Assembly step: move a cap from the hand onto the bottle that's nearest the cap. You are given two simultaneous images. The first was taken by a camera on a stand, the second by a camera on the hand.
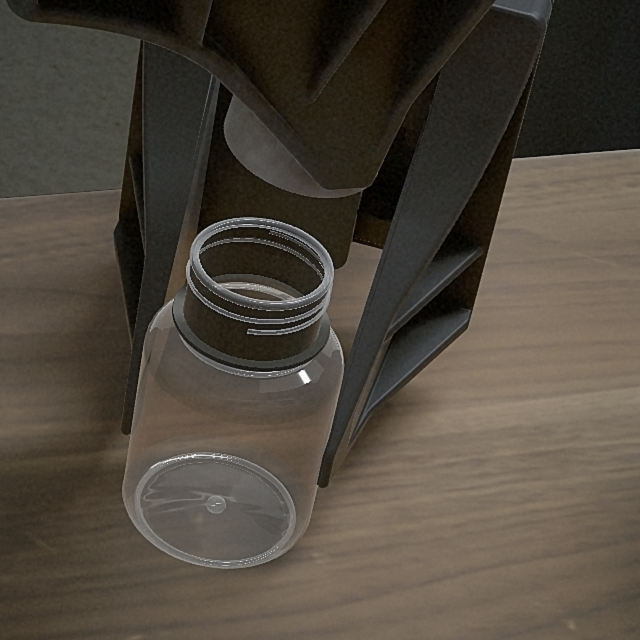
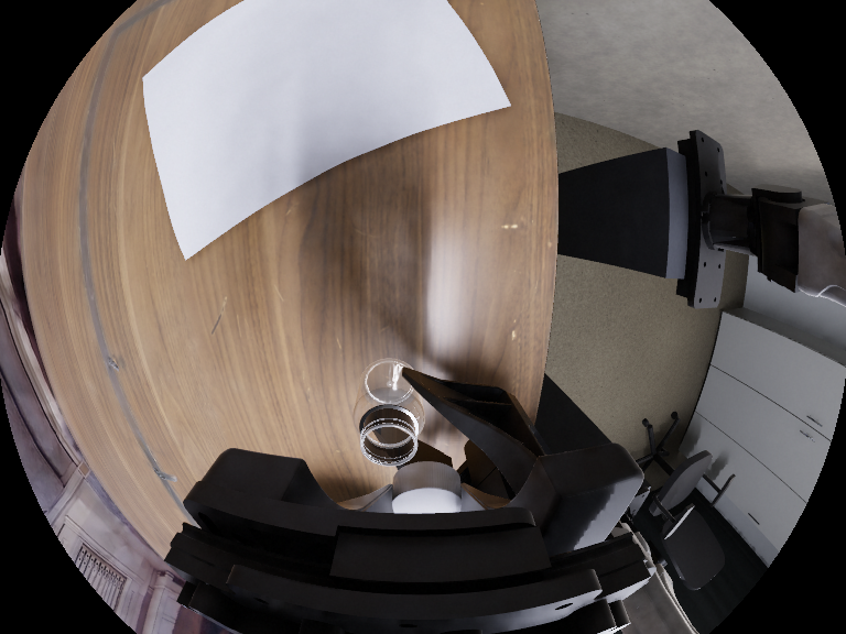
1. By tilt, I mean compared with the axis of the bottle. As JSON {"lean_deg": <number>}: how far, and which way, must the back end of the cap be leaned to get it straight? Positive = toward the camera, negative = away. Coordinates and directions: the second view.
{"lean_deg": 5}
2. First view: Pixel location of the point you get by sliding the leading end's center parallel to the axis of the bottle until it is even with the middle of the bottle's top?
[290, 200]
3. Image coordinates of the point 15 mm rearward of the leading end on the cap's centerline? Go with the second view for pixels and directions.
[428, 503]
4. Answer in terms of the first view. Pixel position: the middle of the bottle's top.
[262, 259]
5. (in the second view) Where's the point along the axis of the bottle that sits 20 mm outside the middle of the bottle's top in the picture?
[389, 472]
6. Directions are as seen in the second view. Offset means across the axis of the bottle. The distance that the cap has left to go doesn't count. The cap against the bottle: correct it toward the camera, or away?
toward the camera
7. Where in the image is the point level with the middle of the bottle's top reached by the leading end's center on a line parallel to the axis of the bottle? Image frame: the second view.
[425, 462]
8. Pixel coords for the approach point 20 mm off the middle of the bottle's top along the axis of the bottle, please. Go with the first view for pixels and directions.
[277, 186]
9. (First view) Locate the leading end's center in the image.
[302, 145]
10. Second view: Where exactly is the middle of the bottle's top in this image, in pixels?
[388, 447]
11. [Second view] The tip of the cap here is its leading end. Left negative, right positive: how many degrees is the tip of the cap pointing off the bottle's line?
5°
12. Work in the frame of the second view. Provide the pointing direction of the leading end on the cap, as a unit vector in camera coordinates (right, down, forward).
[-0.01, -0.36, 0.93]
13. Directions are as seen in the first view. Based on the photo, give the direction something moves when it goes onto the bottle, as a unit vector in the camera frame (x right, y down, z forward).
[-0.17, 0.78, 0.60]
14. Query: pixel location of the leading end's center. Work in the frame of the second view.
[428, 481]
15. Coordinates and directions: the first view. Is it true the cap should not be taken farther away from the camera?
Yes
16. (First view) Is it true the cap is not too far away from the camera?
No
